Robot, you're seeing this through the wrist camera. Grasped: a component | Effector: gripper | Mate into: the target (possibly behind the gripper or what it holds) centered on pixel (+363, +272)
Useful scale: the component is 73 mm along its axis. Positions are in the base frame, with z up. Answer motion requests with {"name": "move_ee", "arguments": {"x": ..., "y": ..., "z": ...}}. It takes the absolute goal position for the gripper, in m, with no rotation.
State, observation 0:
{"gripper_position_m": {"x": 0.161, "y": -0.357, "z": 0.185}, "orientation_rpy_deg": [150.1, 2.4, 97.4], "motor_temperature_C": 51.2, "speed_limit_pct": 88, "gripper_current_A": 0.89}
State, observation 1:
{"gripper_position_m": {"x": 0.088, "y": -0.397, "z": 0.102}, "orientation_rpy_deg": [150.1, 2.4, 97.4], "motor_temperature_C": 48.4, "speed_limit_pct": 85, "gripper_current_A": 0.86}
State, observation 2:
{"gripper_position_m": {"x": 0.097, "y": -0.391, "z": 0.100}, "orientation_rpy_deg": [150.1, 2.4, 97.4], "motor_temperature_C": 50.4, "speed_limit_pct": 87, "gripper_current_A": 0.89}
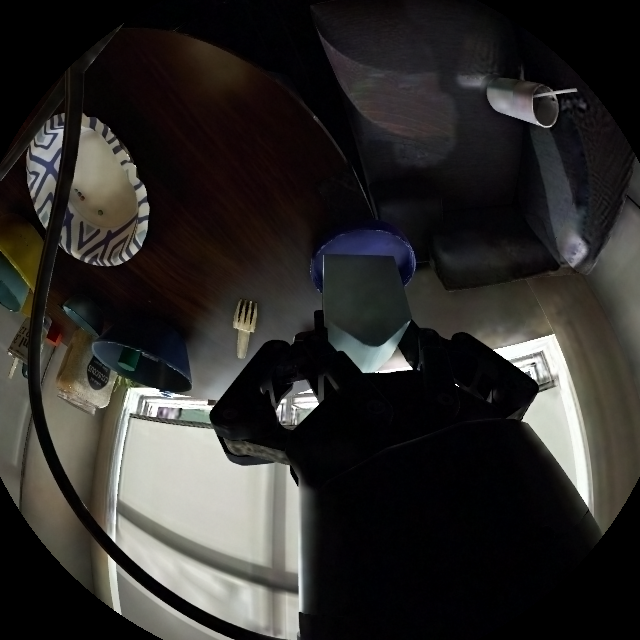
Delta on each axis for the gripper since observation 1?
{"x": 0.009, "y": 0.006, "z": -0.002}
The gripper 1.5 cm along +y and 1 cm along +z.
{"name": "move_ee", "arguments": {"x": 0.097, "y": -0.376, "z": 0.110}}
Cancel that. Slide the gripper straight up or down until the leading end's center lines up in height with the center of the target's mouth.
{"name": "move_ee", "arguments": {"x": 0.097, "y": -0.391, "z": 0.078}}
